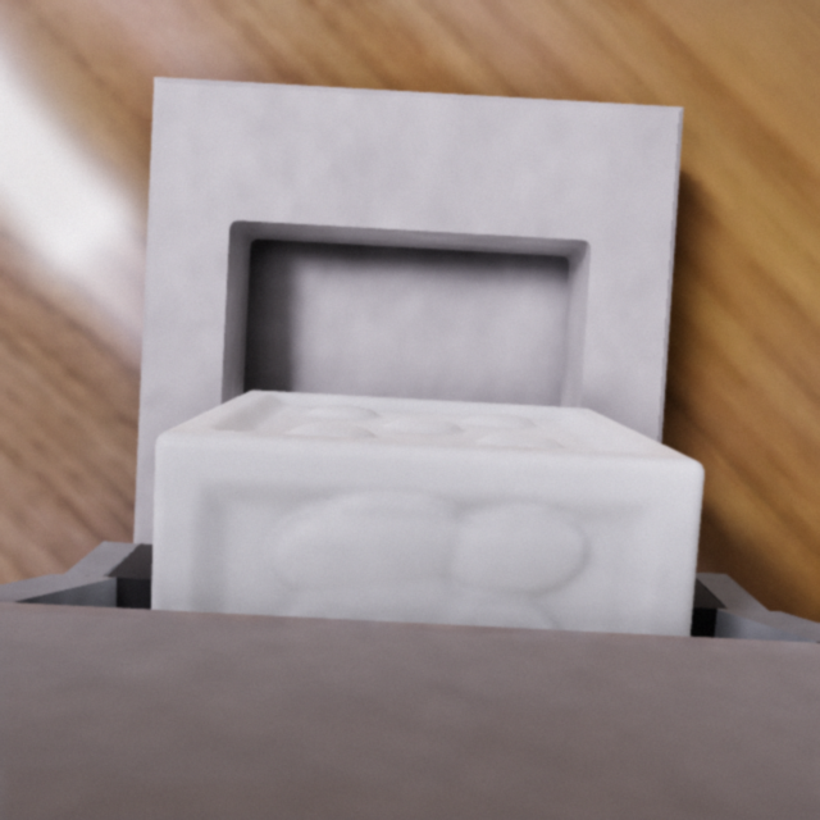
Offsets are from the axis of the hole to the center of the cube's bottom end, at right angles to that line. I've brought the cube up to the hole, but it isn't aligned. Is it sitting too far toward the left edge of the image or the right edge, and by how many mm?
The right edge, 1.6 mm

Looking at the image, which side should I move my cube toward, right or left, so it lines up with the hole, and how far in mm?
Left, 1.6 mm

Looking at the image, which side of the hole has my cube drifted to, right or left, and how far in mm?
Right, 1.6 mm

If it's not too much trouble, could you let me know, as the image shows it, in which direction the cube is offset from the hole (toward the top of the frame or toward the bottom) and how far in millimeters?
Toward the bottom of the frame, 24.6 mm

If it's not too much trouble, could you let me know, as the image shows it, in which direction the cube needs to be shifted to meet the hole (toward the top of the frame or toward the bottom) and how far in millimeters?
Toward the top of the frame, 24.6 mm

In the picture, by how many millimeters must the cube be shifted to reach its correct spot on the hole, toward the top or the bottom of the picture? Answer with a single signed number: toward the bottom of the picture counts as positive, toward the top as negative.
-24.6 mm

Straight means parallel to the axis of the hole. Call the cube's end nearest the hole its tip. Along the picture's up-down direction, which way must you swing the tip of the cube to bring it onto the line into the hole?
Downward

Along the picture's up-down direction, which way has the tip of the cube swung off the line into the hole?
Upward

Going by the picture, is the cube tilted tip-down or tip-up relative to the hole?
tip-up
